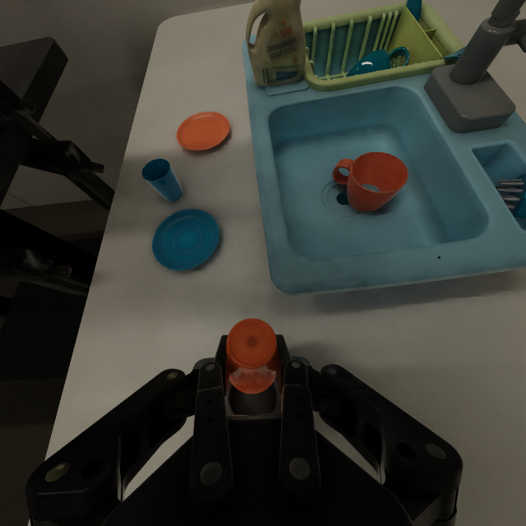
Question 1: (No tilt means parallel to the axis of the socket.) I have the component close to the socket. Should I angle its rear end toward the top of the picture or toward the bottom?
Top

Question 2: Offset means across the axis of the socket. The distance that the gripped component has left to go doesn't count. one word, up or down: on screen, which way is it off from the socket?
up

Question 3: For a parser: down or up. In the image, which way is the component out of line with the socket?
up

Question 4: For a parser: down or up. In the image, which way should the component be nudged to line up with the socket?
down
